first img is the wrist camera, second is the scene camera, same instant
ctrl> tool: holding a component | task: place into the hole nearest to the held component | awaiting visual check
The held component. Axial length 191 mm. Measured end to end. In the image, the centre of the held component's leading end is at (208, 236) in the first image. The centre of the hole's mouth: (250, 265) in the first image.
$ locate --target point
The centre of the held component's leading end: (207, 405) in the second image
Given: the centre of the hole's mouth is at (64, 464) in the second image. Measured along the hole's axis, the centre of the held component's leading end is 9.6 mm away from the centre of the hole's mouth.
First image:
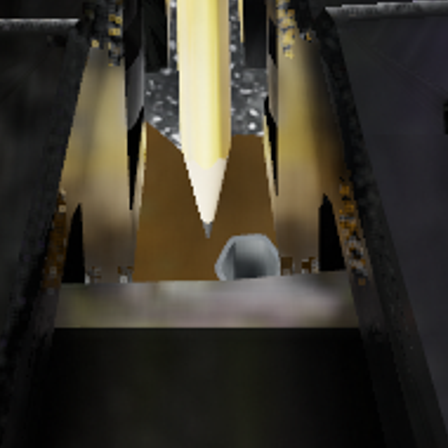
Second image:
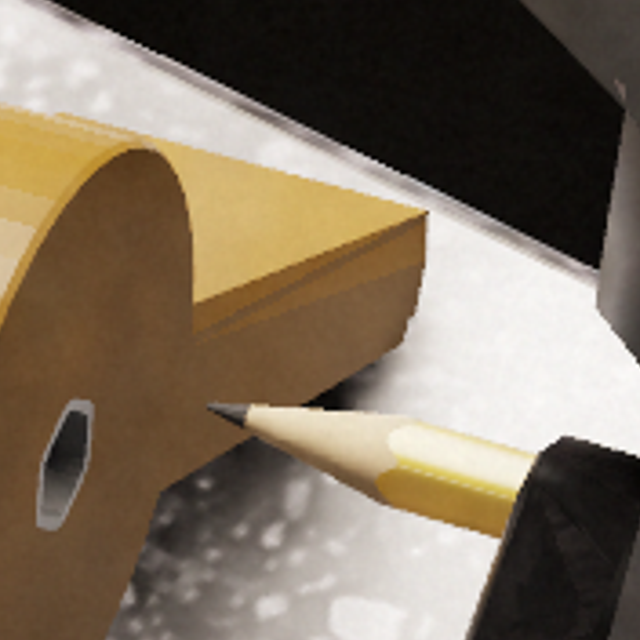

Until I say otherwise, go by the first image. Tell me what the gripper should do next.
Shift the component 6.3 mm right and 3.4 mm away from the camera. Then push it straight in.
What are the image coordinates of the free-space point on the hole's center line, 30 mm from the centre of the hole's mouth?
(244, 96)
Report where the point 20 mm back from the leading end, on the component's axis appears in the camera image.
(205, 120)
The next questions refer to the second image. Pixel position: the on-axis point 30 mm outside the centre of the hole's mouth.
(435, 569)
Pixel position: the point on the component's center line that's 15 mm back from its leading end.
(392, 459)
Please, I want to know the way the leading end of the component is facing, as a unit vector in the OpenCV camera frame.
[-0.90, -0.26, 0.35]
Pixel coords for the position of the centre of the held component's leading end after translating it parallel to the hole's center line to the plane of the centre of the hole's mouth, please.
(90, 372)
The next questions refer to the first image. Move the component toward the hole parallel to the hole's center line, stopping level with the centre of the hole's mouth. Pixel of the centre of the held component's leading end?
(210, 290)
